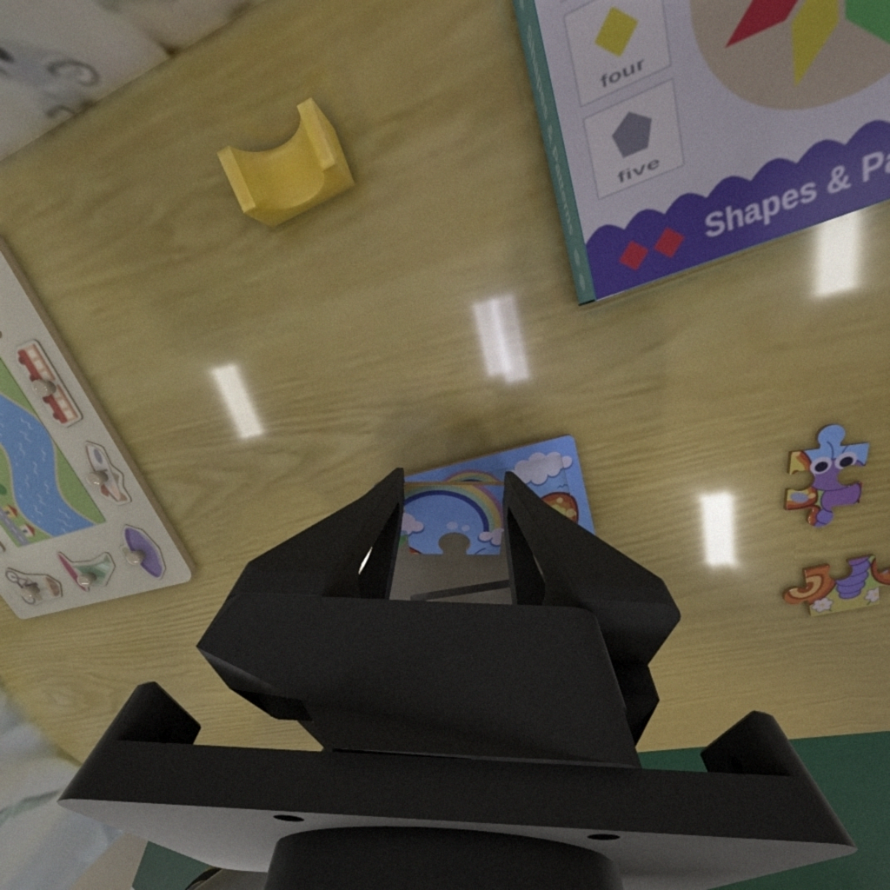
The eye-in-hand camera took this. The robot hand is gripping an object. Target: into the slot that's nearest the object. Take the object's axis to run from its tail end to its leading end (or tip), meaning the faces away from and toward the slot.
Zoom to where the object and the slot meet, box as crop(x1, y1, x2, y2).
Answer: crop(330, 410, 590, 670)
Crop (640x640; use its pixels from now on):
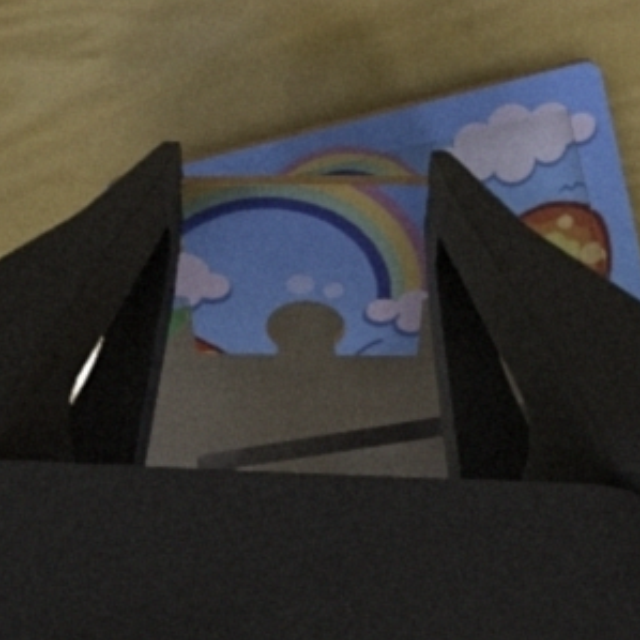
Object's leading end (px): (306,350)
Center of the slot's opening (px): (366,438)
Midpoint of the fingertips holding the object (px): (304,174)
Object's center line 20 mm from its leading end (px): (305,276)
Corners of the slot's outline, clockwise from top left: (198,454), (548,399), (553,419), (196,474)
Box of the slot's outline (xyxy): [196, 399, 553, 474]
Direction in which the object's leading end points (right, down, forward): [0.03, 0.84, 0.55]
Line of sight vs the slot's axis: 36°
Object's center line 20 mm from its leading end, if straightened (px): (274,280)
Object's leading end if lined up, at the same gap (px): (331,358)
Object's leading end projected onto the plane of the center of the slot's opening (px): (342,428)
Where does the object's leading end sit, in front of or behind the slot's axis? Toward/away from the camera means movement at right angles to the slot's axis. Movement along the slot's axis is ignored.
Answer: Behind
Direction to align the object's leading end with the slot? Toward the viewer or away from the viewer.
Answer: Toward
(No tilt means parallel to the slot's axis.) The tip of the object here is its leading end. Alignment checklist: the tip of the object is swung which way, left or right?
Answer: left
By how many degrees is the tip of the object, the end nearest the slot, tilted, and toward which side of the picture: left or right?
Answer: 16° to the left
